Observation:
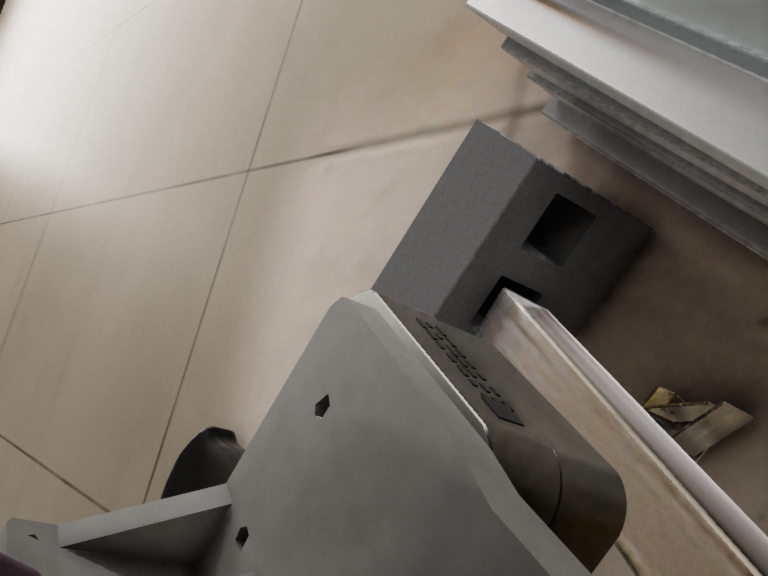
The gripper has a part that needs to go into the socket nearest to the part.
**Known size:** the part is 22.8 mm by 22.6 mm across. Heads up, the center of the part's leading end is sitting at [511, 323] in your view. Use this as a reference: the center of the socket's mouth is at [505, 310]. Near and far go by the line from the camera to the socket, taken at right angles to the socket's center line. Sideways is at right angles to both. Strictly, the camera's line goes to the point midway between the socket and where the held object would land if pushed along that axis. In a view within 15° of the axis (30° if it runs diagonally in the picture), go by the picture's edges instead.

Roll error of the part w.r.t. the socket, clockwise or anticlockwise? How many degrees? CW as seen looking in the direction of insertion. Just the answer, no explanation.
Anticlockwise, 0.7°

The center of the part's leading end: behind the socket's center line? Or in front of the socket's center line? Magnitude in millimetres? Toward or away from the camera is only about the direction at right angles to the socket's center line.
0 mm

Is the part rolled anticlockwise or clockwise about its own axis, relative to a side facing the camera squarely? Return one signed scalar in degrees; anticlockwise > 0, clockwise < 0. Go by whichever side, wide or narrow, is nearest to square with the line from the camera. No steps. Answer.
21.5

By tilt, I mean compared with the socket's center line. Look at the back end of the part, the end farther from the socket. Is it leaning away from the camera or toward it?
Toward it
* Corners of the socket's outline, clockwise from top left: [501, 275], [543, 294], [508, 344], [466, 327]
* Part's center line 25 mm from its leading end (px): [531, 347]
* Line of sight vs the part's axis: 27.3°
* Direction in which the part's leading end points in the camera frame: [-0.14, -0.32, 0.94]
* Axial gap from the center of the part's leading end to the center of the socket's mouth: 8 mm
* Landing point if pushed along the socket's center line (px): [502, 313]
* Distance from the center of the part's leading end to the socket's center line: 2 mm
